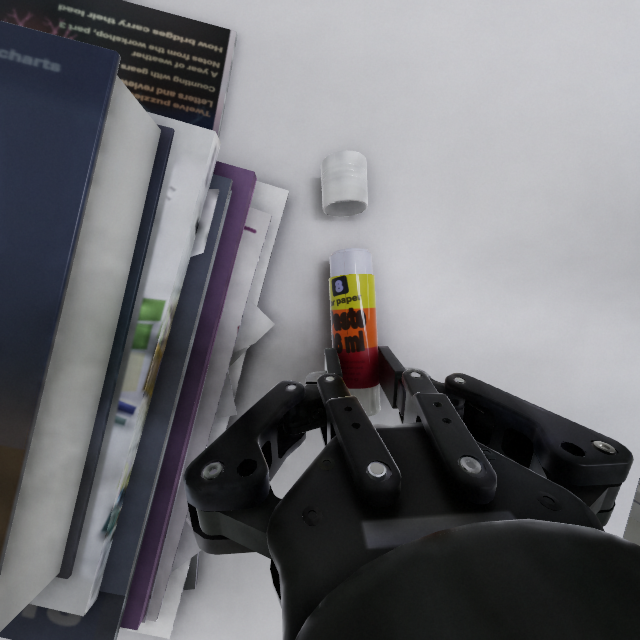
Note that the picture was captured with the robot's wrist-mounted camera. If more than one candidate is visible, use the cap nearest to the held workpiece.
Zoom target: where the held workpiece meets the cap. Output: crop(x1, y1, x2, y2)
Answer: crop(250, 170, 490, 410)
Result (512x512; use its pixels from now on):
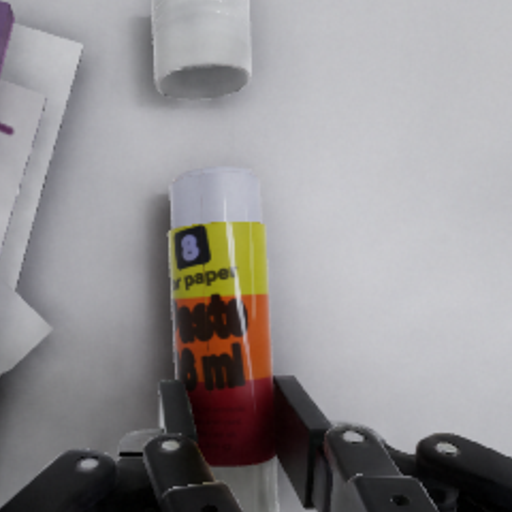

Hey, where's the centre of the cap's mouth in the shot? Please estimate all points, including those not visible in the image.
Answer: (203, 83)

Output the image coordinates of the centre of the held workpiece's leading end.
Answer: (213, 175)

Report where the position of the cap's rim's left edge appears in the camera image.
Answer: (158, 87)

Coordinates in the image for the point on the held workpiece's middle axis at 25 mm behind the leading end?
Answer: (217, 259)

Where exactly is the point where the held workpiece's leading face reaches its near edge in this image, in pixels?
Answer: (213, 165)

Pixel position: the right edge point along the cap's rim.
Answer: (248, 79)

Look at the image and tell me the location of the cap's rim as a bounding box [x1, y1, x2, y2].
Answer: [158, 64, 248, 99]

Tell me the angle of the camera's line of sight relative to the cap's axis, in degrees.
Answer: 69

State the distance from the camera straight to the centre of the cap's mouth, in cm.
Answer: 18.5 cm

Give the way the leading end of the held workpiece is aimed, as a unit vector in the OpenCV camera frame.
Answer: [-0.05, -1.00, -0.02]

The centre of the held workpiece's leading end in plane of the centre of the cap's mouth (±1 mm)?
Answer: No

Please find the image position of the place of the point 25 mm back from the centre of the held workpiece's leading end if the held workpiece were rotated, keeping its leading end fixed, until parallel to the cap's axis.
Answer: (217, 259)

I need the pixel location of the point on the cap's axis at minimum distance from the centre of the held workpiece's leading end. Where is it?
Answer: (206, 177)

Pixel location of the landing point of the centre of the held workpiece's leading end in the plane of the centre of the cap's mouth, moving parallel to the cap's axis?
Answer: (210, 80)

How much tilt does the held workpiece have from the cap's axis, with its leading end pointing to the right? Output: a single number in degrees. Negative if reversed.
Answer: -1

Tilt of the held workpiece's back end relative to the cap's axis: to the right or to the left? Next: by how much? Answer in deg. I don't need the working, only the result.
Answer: 1 degree right
